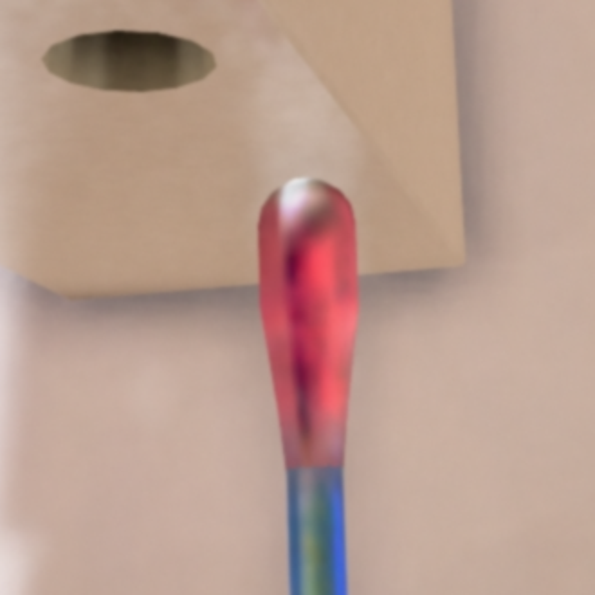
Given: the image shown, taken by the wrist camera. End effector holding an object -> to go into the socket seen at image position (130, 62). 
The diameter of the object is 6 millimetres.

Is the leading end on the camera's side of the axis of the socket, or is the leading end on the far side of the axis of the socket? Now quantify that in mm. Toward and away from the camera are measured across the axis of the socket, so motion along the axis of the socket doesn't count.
Far side, 7.7 mm
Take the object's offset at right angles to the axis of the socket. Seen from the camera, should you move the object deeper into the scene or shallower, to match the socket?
Shallower
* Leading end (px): (305, 179)
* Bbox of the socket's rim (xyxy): [43, 30, 215, 91]
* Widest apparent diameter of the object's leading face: 81 px
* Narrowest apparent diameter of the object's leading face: 22 px
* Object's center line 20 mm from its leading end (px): (316, 509)
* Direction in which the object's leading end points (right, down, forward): [-0.04, -0.98, 0.22]
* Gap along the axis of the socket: 4.7 mm
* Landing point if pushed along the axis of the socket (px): (303, 105)
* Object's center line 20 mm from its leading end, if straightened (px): (315, 508)
